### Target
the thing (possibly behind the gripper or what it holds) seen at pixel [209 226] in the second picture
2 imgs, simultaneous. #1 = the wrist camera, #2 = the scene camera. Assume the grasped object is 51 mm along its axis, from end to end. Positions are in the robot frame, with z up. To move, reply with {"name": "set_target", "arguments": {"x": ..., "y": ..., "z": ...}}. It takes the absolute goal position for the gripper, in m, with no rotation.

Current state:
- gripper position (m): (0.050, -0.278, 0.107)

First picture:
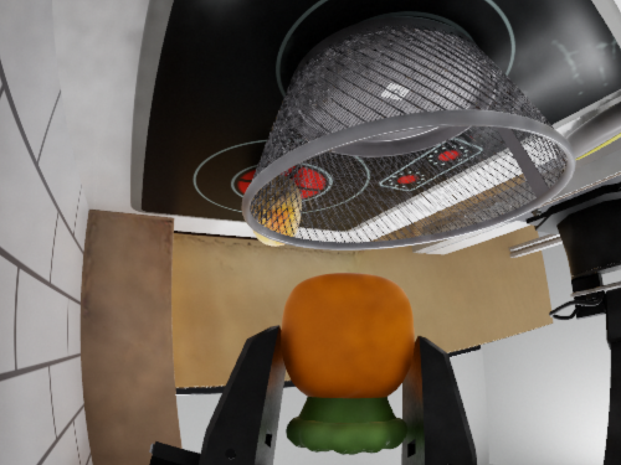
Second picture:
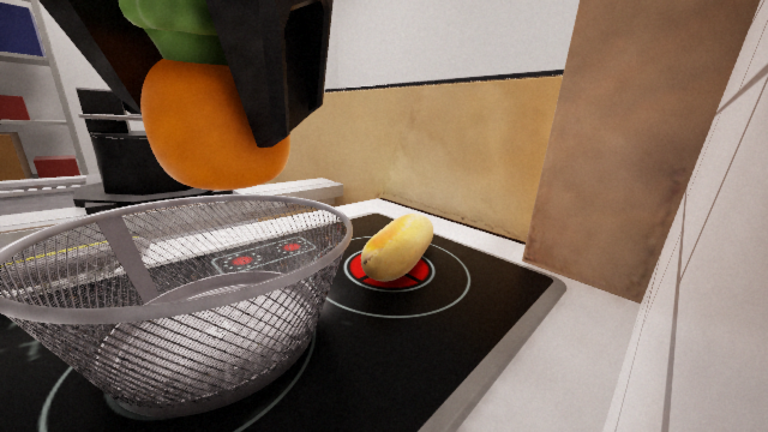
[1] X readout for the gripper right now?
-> 0.050 m
